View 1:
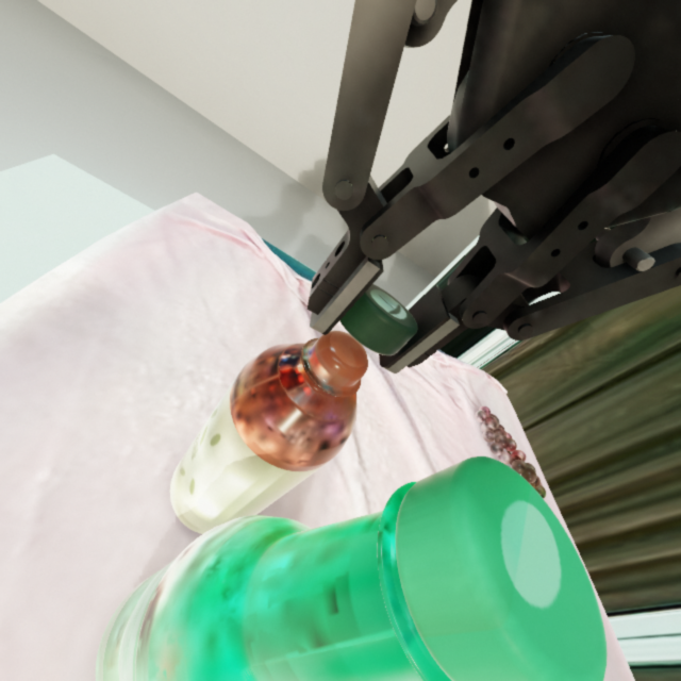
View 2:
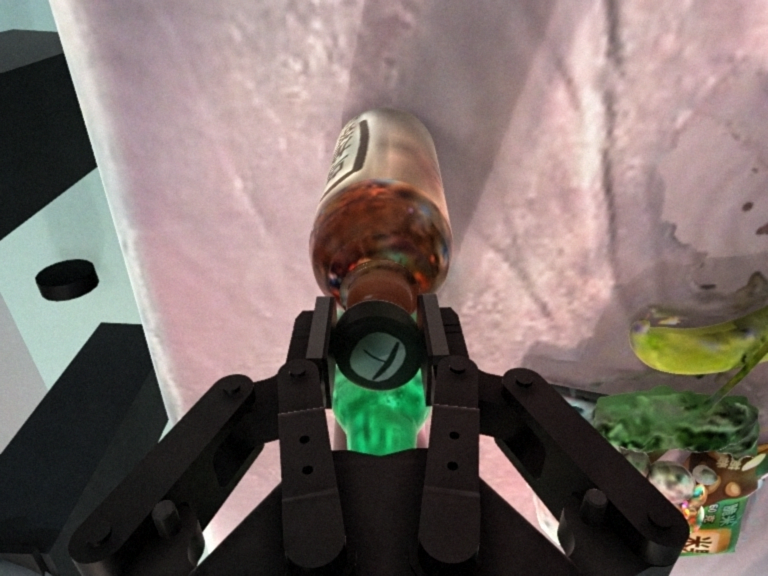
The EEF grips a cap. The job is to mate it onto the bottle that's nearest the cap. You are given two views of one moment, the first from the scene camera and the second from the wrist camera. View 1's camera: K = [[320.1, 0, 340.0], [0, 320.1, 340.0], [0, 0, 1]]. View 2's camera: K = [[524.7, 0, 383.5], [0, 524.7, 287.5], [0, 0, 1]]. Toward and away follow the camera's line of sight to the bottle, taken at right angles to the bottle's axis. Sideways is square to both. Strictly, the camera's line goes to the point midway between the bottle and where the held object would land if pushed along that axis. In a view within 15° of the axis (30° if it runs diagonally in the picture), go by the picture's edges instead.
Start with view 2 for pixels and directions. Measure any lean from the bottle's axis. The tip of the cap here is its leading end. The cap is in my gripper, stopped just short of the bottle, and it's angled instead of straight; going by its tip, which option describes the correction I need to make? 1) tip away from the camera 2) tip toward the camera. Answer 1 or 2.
2
